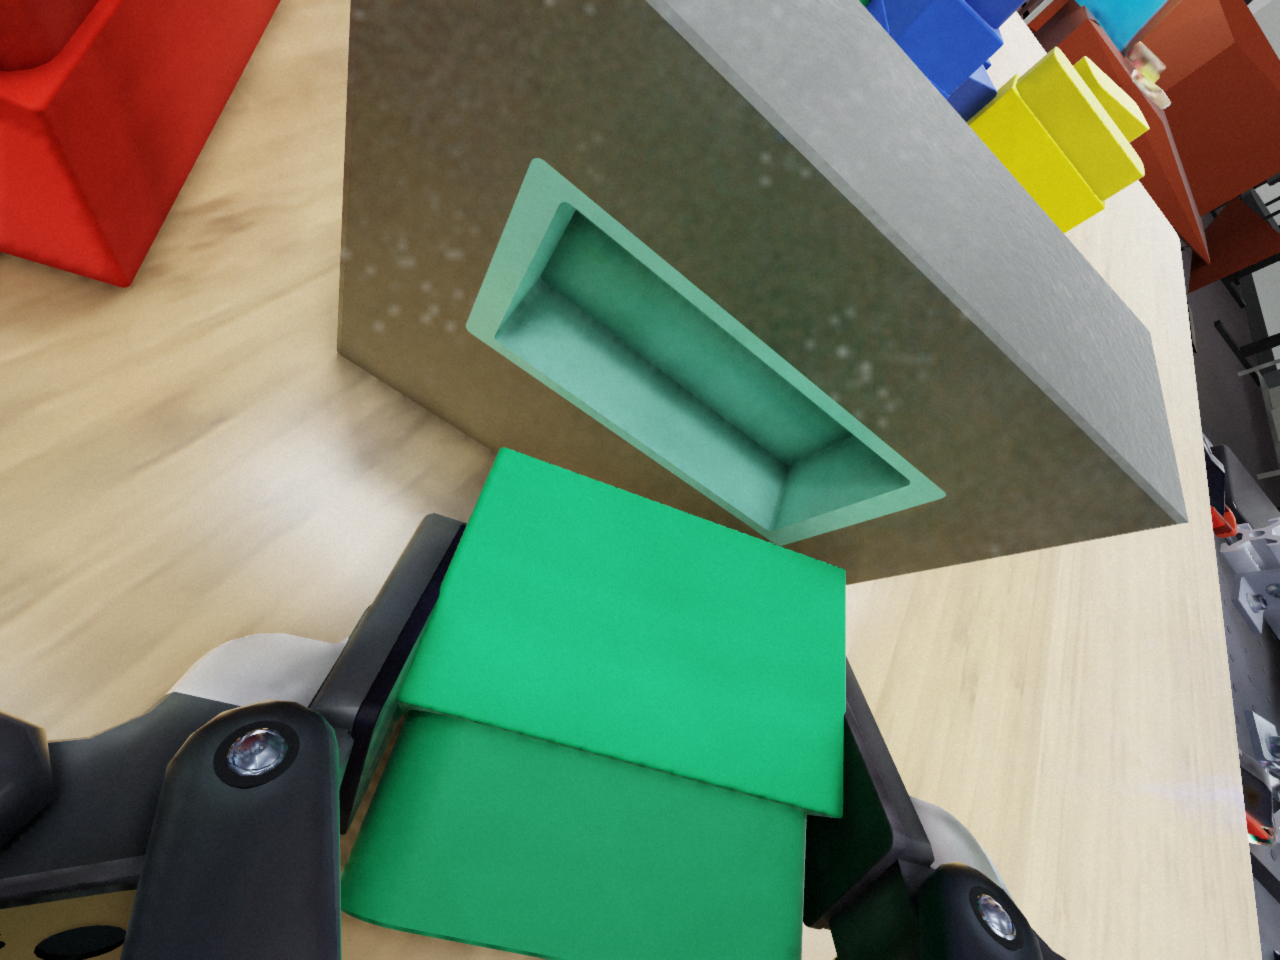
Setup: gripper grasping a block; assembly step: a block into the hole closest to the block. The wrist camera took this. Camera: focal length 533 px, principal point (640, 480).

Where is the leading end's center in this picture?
(653, 544)
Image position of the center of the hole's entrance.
(692, 407)
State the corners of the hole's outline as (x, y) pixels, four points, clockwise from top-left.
(562, 198), (913, 483), (769, 531), (493, 338)
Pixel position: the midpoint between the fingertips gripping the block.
(630, 608)
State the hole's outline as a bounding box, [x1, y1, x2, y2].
[493, 198, 913, 531]
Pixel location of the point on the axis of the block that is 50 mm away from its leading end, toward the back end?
(585, 859)
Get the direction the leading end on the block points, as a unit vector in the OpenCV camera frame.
[0.20, -0.83, 0.53]
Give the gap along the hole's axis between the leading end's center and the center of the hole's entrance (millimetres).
13.1 mm
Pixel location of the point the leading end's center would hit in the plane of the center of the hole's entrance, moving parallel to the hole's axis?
(675, 489)
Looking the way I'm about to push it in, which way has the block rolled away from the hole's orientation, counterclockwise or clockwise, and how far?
Counterclockwise, 12°.
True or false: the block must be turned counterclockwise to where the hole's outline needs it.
False
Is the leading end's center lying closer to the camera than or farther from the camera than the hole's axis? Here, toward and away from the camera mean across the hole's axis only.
farther
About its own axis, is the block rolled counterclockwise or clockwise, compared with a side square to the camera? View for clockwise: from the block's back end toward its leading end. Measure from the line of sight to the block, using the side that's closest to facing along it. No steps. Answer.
clockwise
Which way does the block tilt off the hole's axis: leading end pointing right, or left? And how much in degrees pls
left, 9 deg
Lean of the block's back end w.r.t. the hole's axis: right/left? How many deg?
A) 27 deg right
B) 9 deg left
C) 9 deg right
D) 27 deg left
C
